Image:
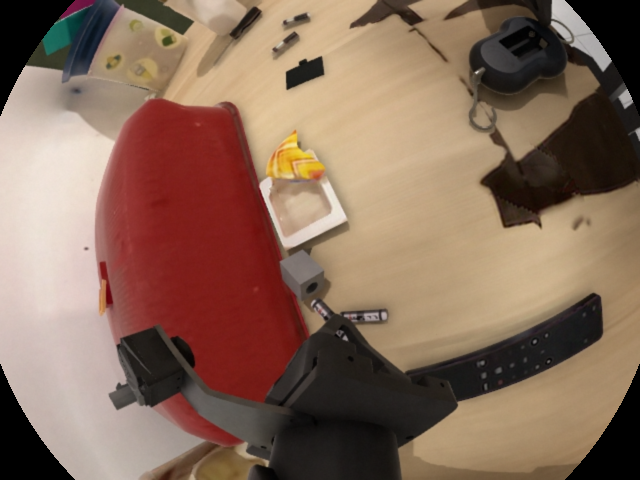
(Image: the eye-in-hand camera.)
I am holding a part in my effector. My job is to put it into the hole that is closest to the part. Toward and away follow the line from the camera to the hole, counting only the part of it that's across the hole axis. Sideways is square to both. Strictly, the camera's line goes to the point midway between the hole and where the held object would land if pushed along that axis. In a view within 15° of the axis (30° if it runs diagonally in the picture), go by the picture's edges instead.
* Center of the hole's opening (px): [312, 287]
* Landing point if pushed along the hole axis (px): [307, 293]

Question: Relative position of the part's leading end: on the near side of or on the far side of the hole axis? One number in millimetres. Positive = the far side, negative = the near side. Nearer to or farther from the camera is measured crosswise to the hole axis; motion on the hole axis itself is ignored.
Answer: 2.4

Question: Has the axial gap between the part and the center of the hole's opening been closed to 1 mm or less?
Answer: No
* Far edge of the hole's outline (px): [314, 290]
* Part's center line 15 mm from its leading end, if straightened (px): [326, 313]
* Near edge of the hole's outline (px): [309, 285]
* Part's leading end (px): [314, 300]
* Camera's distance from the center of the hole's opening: 20.0 cm

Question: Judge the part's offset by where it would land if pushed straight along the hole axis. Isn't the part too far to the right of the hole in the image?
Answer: No
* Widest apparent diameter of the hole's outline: 15 px
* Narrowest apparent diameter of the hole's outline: 7 px
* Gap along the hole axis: 9.5 mm
